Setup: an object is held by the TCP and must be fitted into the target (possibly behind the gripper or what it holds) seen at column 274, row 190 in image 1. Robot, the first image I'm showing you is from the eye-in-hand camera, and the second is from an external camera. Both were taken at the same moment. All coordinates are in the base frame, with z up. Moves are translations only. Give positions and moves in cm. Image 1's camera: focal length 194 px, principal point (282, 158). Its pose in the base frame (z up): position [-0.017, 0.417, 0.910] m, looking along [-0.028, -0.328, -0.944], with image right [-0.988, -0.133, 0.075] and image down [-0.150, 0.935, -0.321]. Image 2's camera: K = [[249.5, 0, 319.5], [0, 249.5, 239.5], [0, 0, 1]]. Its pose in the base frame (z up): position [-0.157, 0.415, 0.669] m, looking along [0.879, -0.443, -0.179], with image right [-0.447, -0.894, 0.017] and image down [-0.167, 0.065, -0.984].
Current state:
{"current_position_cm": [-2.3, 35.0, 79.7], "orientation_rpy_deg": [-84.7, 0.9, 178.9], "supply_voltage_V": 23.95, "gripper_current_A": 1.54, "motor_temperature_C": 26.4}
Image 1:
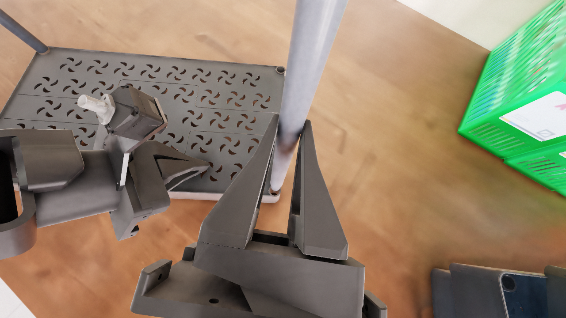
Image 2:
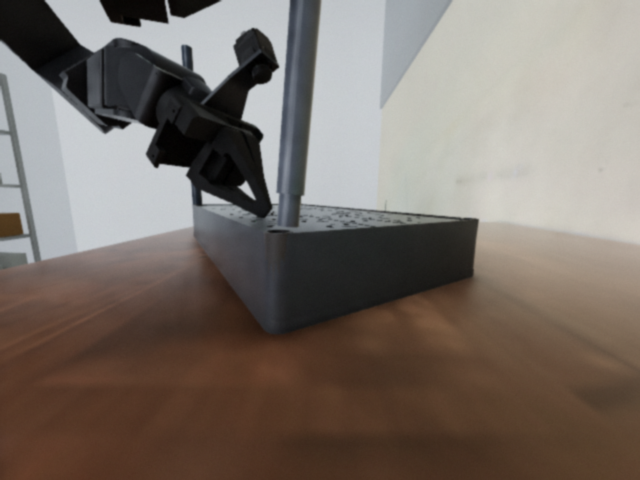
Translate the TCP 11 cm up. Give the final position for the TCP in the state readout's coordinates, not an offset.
[-2.3, 35.0, 90.7]
